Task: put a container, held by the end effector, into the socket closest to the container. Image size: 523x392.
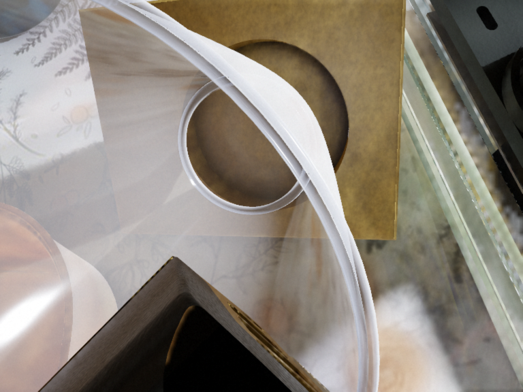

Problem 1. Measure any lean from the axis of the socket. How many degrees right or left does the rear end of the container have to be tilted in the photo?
2° right.

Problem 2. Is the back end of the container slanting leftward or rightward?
It slants leftward.

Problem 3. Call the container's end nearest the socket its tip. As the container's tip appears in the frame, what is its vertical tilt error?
Tip tilted up

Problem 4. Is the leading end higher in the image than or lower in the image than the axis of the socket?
Lower

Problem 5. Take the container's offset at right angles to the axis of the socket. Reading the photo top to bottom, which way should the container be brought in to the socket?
Toward the top
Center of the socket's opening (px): (261, 130)
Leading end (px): (245, 147)
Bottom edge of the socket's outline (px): (261, 210)
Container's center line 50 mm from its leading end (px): (185, 199)
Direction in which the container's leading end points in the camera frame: [0.24, -0.35, 0.91]
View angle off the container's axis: 21°
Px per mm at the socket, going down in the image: 2.9
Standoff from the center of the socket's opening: 3.1 mm
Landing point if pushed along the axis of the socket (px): (248, 145)
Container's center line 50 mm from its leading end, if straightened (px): (191, 191)
